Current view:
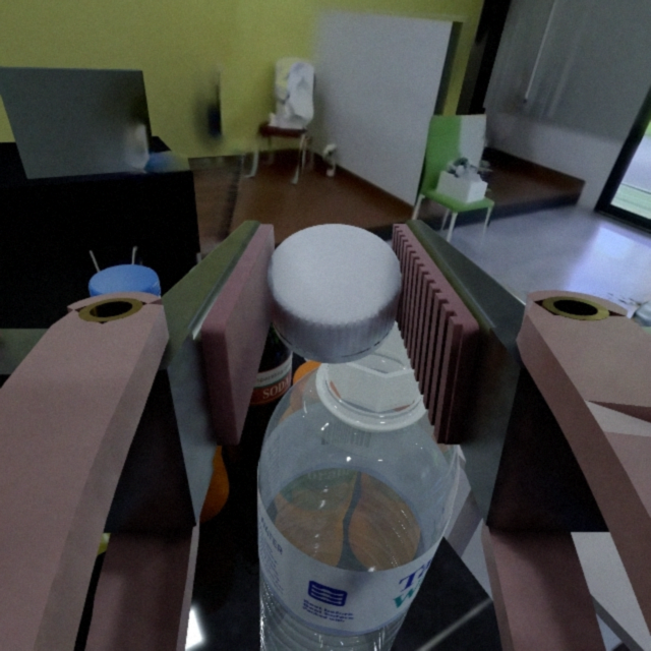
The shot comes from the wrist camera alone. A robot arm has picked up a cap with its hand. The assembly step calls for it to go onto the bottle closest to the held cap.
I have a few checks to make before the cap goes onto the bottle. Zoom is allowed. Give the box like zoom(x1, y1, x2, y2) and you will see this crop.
zoom(190, 180, 510, 500)
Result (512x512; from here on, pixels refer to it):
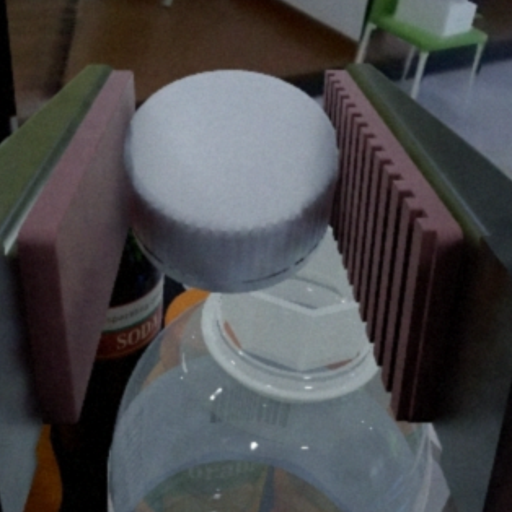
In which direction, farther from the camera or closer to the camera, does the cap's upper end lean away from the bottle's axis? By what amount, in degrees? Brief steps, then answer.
If it were straight, the cap would be seen about 56° from end-on
It's seen about 37° from end-on
Its upper end leans 56 - 37 = 19° closer to the camera, so its bottom points farther from the camera
=> 19° closer
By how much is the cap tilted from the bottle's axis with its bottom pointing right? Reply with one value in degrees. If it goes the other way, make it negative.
2
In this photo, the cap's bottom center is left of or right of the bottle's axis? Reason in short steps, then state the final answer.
Bottom at [229, 207], bottle at [306, 262]
Gap along the axis ≈ 8.1 mm
Pushed straight on, it lands at [224, 249]
Its miss has a component of 82.3 px left
Scale that way ≈ 6.32 px/mm
Offset = 82.3 / 6.32 = 13.0 mm
=> left
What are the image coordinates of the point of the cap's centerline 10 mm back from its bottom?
[230, 165]
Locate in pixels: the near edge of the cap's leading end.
[213, 292]
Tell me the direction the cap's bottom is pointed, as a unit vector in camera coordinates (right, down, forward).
[0.01, 0.57, 0.82]
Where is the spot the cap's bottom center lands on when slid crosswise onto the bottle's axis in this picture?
[314, 220]
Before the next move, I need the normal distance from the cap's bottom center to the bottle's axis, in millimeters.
13.0
